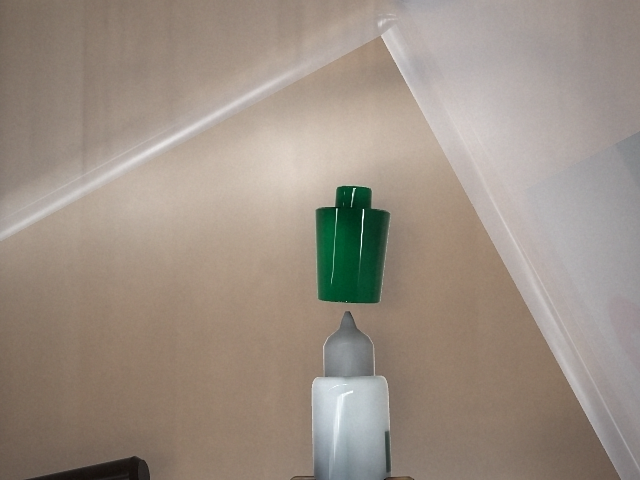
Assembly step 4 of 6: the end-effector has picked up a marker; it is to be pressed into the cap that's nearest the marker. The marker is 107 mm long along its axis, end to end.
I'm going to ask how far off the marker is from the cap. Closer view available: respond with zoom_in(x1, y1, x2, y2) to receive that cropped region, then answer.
zoom_in(190, 220, 450, 480)
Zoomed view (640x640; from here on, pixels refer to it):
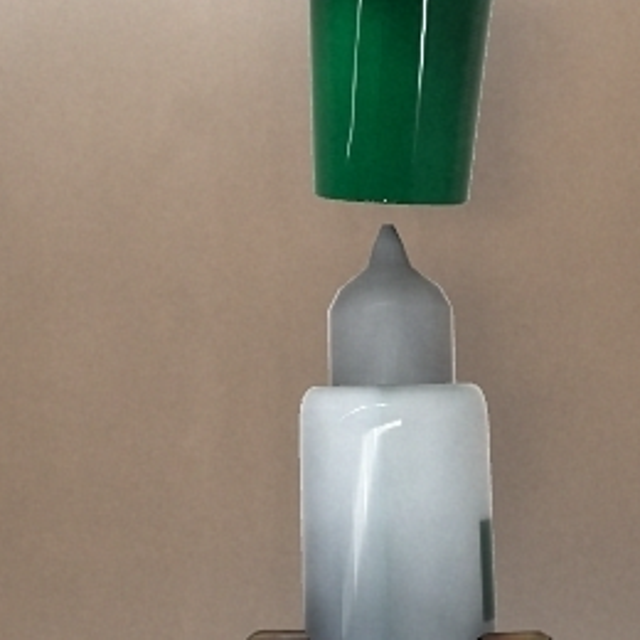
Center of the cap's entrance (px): (390, 199)
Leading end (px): (387, 225)
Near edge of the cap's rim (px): (390, 203)
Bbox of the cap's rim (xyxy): [320, 194, 461, 204]
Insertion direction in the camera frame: [0.05, -1.00, 0.04]
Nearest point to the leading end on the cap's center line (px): (389, 223)
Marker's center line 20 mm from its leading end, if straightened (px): (377, 435)
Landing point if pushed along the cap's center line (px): (388, 201)
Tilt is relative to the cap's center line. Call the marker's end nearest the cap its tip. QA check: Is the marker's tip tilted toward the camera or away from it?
The tip is tilted 9° away from the camera.
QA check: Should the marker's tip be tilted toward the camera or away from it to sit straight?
The tip should be tilted 9° toward the camera.
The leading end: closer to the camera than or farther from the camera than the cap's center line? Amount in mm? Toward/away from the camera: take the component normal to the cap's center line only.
Unclear from this view: probably between 14.0 mm closer and 6.0 mm farther. A closer look or another angle would help.
